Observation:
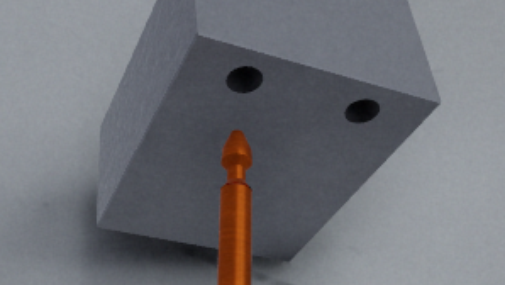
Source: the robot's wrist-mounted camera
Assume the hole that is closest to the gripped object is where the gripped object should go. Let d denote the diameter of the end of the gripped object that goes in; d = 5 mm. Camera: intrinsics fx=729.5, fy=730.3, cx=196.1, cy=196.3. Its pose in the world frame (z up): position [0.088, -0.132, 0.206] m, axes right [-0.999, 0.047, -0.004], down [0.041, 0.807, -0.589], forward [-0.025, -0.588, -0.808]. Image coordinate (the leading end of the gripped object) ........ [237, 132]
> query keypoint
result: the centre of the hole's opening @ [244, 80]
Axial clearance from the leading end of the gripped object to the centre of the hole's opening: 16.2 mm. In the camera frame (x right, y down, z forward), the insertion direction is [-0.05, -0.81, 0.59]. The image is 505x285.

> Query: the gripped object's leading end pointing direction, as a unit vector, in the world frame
[-0.09, -0.99, 0.07]
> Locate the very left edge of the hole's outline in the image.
[226, 82]
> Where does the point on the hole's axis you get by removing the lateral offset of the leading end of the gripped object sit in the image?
[252, 148]
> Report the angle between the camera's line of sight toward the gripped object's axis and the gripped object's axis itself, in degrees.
52.7 deg
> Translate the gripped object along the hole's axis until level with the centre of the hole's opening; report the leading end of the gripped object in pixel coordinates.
[229, 63]
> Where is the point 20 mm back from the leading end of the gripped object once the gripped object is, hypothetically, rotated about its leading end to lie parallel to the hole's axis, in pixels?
[247, 233]
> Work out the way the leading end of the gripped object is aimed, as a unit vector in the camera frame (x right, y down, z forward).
[0.04, -0.85, 0.53]
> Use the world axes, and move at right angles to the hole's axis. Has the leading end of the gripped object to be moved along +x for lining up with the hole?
no
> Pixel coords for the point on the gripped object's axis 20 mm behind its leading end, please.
[235, 238]
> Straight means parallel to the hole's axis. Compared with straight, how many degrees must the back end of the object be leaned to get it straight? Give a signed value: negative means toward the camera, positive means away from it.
-3.2°
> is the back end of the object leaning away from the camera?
yes
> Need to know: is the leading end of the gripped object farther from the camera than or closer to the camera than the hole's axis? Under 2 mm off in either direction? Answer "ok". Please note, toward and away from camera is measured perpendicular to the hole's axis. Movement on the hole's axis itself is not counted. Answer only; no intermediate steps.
closer
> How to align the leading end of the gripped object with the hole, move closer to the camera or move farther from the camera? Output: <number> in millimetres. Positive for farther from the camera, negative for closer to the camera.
+4
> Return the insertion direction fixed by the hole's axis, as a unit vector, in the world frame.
[0.00, -1.00, 0.00]
